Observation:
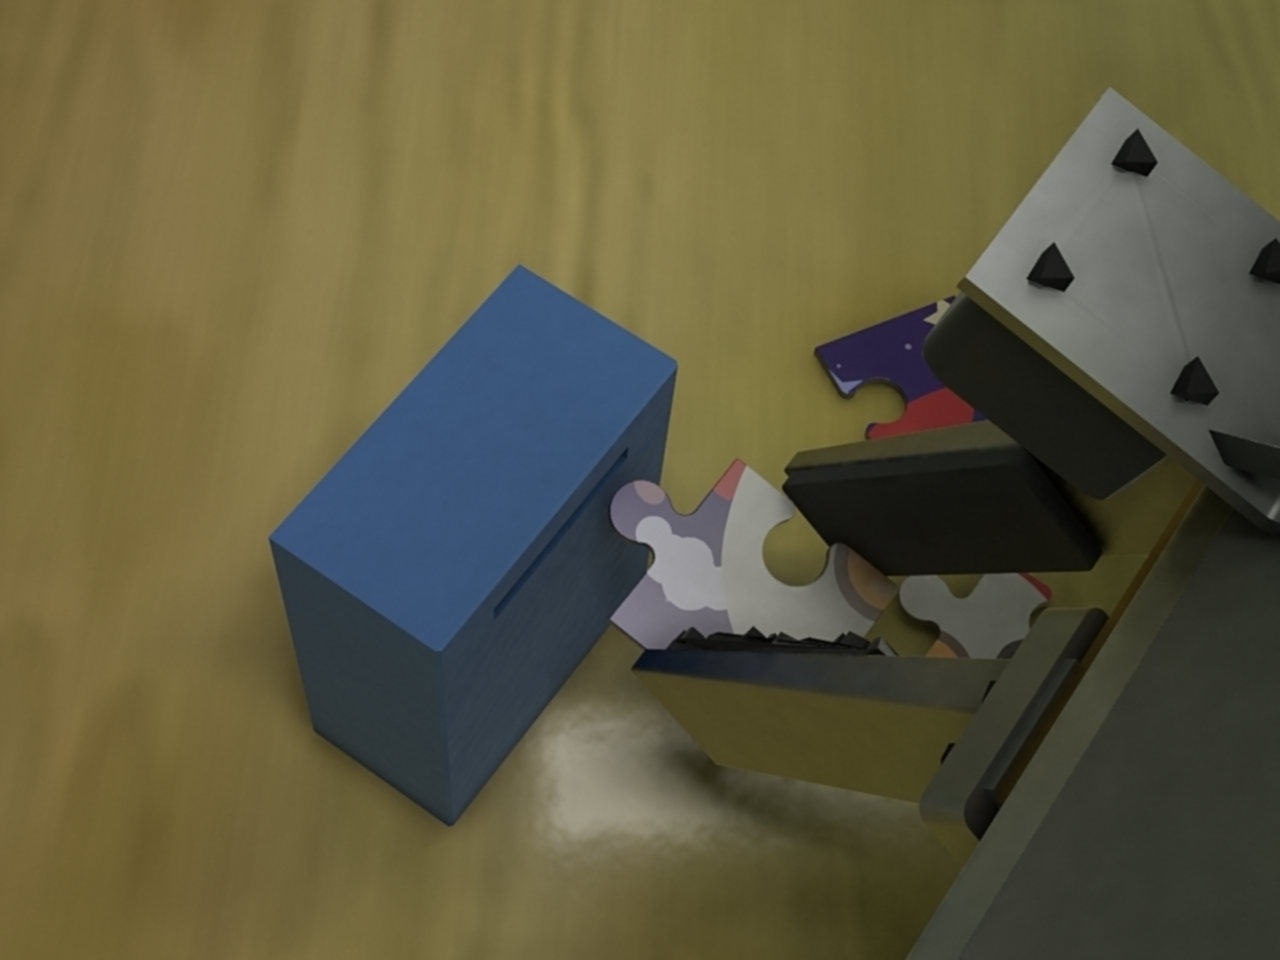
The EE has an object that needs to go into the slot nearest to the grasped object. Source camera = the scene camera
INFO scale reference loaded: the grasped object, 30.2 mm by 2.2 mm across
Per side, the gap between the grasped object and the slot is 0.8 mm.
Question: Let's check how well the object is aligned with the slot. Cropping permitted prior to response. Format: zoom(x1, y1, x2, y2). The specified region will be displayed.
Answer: zoom(470, 260, 1020, 810)
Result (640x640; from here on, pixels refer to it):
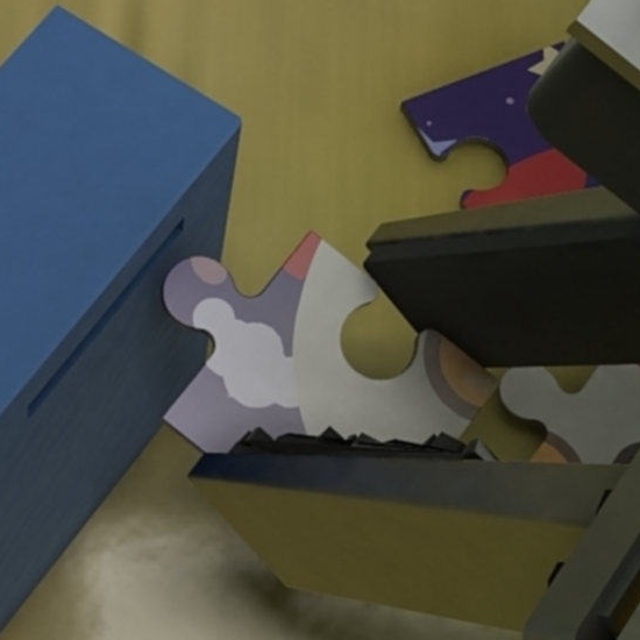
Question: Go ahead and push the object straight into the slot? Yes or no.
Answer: No. Tilt the object's tail end 6° up in the image and 12° closer to the camera, pivoting on its leading end. Twist it 13° clockwise, as seen from its tail end. Move the object 8.7 mm down in the image and 8.2 mm closer to the camera. Then guide it straight in.
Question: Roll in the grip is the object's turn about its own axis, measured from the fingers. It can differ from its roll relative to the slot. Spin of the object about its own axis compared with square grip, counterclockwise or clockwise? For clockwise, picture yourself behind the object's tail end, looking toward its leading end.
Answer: counterclockwise
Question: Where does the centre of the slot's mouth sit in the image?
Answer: [107, 316]
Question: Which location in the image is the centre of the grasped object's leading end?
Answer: [169, 270]
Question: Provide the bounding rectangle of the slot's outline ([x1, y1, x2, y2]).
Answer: [27, 216, 184, 420]
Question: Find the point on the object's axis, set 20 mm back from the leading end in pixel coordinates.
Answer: [296, 372]
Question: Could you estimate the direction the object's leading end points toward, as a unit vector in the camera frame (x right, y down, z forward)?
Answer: [-0.78, -0.62, 0.02]
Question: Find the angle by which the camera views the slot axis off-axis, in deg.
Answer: 75
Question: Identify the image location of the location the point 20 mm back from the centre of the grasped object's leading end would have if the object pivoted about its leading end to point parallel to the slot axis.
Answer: [304, 357]
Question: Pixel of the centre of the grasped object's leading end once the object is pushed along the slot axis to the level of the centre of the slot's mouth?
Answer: [160, 265]
